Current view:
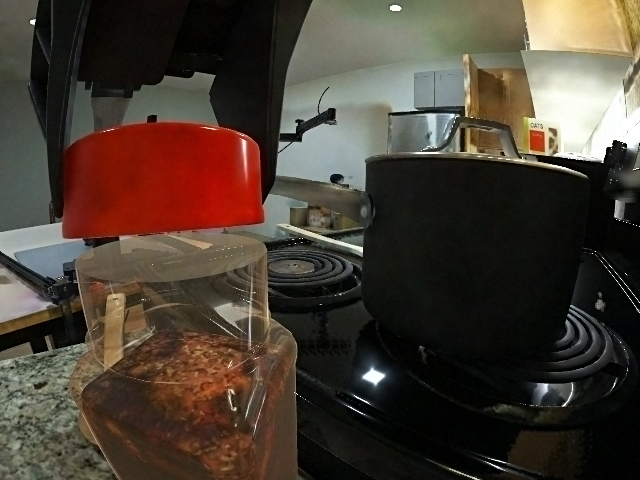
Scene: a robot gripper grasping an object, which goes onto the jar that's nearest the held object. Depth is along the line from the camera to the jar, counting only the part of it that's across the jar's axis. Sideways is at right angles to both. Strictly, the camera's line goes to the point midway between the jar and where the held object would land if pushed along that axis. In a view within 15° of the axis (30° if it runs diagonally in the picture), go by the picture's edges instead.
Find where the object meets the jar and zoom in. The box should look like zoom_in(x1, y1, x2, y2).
zoom_in(0, 20, 390, 410)
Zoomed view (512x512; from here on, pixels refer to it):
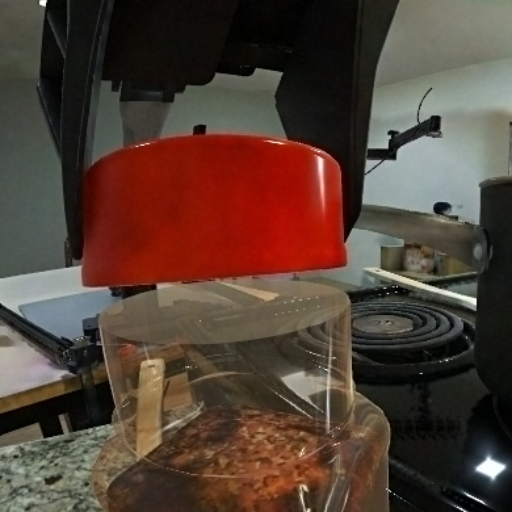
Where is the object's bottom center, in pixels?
(215, 275)
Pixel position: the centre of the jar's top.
(223, 300)
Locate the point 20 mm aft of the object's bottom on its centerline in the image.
(212, 180)
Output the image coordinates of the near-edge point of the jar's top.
(228, 341)
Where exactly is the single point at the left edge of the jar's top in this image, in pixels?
(100, 308)
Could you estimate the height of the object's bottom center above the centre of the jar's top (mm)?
4.0 mm
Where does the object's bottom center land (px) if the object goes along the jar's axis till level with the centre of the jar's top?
(216, 294)
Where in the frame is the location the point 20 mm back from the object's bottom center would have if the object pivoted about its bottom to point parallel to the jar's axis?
(214, 178)
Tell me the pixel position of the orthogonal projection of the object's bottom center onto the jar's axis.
(222, 280)
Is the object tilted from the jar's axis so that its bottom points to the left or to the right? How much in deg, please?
Right, 1 deg
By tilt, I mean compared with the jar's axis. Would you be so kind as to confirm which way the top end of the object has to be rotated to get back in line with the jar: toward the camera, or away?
Toward
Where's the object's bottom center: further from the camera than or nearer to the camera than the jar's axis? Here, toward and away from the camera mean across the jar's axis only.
Further
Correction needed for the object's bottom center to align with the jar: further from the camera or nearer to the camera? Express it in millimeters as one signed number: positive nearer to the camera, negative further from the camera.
+6.5
